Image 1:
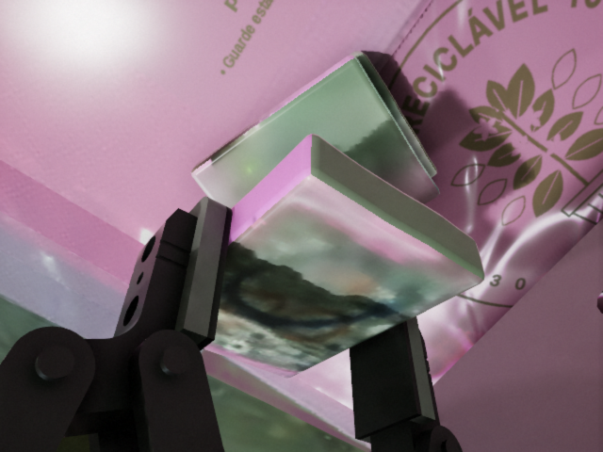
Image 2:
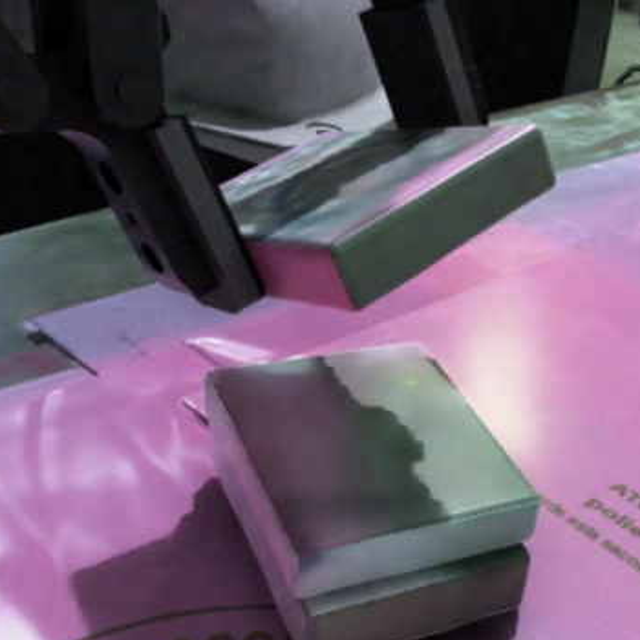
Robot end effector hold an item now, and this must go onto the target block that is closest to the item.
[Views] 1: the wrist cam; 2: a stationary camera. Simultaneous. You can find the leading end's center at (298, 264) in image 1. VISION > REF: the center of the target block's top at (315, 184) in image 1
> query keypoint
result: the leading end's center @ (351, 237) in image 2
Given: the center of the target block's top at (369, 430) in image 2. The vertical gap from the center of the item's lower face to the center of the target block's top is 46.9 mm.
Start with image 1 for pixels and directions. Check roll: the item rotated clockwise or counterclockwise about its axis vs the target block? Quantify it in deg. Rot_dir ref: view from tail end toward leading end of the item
Counterclockwise, 16.4 degrees
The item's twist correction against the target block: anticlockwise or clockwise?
The twist correction is clockwise.
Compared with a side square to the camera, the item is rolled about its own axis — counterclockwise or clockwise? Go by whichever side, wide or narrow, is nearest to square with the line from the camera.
Clockwise
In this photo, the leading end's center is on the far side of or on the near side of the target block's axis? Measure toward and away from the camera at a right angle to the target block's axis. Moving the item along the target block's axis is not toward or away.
Far side
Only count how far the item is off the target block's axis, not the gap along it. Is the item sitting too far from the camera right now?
Yes
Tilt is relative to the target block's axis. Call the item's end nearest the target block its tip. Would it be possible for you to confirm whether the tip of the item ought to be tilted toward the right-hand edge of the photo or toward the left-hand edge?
It ought to be tilted toward the left-hand edge.
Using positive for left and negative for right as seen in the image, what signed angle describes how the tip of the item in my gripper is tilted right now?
-2.7°
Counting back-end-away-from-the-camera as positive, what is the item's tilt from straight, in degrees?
27.5 degrees
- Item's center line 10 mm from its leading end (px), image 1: (296, 294)
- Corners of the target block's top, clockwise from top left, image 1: (186, 173), (353, 53), (442, 195), (284, 292)
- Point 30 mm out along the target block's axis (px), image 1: (317, 214)
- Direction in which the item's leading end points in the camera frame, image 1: [0.04, -0.76, 0.64]
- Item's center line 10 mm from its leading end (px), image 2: (333, 194)
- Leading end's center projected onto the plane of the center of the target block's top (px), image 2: (339, 409)
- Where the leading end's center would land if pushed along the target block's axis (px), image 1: (299, 207)
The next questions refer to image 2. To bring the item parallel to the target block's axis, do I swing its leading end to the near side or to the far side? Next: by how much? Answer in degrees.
Far side, 7.9 degrees
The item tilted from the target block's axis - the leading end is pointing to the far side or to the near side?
Near side
